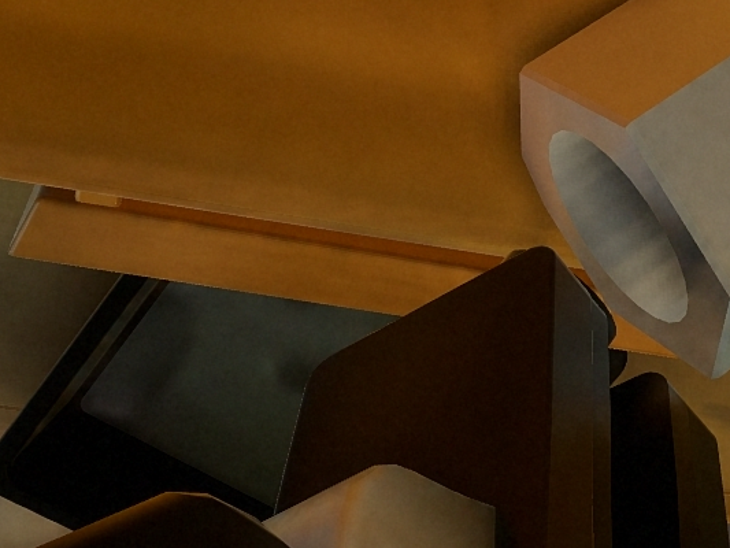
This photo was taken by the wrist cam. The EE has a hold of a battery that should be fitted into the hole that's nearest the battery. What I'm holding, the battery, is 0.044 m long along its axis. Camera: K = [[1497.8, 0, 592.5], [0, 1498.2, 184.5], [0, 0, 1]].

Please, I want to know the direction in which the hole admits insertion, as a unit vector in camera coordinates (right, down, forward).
[0.78, -0.52, 0.34]
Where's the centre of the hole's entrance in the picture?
[616, 228]
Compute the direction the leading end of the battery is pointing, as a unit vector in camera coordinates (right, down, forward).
[0.55, -0.71, 0.44]
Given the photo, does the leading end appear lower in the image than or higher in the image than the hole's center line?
Lower
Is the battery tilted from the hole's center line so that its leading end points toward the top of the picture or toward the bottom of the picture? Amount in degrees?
Up, 17.0 degrees
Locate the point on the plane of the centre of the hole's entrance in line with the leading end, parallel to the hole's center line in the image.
[601, 266]
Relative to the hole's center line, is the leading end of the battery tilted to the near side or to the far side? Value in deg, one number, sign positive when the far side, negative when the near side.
6.6
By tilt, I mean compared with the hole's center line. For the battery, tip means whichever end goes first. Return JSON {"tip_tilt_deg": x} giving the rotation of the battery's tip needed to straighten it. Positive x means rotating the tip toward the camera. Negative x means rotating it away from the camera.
{"tip_tilt_deg": 6.6}
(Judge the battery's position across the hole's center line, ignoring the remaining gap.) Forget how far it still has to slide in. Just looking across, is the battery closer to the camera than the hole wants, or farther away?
farther away
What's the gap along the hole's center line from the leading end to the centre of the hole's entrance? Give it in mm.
3.8 mm
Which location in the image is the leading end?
[563, 293]
